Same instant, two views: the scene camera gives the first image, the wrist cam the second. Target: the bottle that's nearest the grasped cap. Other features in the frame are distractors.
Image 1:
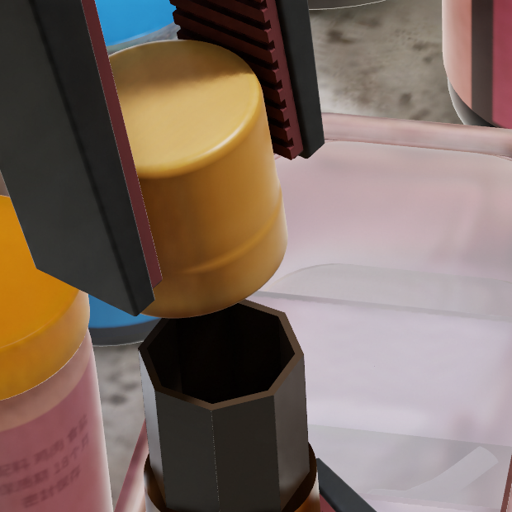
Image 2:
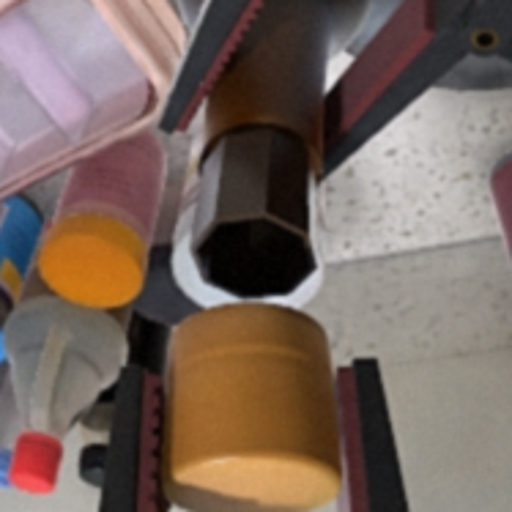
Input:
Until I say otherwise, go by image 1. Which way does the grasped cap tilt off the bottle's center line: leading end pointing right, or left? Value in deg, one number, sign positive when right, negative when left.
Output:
+6

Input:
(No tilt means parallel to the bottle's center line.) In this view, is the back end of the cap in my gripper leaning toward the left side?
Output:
Yes

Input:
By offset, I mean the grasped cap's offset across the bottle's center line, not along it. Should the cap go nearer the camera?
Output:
Yes

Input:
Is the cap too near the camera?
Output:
No

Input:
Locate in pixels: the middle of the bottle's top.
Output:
[220, 350]

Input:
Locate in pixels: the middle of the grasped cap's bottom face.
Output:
[190, 250]

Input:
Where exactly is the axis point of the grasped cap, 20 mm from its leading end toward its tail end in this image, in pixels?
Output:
[169, 160]

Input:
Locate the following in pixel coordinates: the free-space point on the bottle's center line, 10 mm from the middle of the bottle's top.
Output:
[216, 307]

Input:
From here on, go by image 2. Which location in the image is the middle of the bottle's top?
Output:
[253, 259]

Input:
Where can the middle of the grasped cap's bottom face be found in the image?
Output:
[248, 347]

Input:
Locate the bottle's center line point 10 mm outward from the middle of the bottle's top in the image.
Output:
[251, 294]

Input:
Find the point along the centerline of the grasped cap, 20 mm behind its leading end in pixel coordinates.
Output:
[251, 435]

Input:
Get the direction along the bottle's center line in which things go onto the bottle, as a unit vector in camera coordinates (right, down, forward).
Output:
[0.03, -0.73, 0.69]

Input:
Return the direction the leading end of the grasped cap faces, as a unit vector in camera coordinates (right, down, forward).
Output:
[-0.05, -0.77, 0.63]

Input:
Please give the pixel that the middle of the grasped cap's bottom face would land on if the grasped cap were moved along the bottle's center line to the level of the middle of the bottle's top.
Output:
[253, 274]

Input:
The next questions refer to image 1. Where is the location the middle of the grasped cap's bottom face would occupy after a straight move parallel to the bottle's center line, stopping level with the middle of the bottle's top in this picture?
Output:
[198, 338]
